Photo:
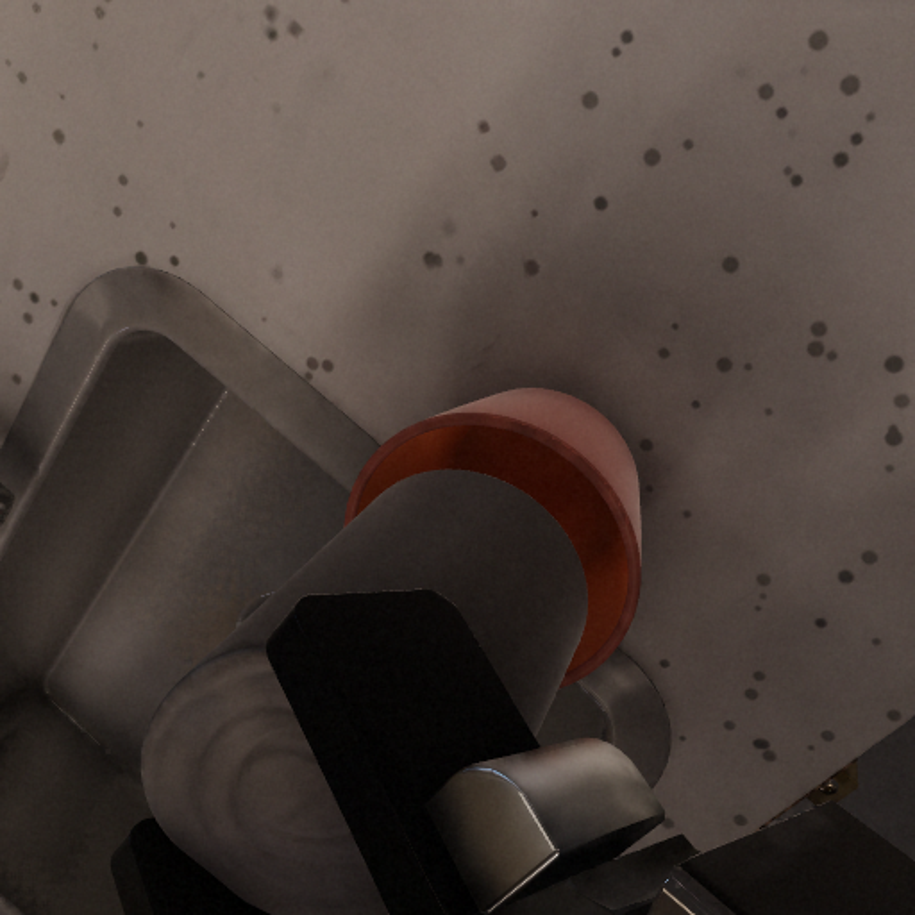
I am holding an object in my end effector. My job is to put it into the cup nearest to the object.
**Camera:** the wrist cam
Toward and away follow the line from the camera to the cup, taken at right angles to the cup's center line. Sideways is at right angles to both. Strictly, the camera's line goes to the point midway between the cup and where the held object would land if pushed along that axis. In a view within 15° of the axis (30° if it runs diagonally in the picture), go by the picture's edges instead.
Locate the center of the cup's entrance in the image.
(484, 562)
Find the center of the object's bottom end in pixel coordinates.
(466, 584)
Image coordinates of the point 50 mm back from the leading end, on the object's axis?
(340, 759)
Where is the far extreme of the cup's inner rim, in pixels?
(418, 657)
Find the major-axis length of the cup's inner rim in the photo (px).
288 px
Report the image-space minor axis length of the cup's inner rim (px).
244 px
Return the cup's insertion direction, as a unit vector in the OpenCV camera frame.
[0.33, -0.34, 0.88]
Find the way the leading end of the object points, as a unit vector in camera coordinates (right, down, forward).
[0.33, -0.34, 0.88]
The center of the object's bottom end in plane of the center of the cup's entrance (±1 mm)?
No
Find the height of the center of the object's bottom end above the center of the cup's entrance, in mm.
14 mm
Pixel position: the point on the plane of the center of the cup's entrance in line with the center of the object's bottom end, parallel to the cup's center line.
(490, 549)
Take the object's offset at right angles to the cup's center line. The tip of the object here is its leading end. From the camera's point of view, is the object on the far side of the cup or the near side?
The near side
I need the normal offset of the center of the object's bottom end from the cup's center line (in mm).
3 mm
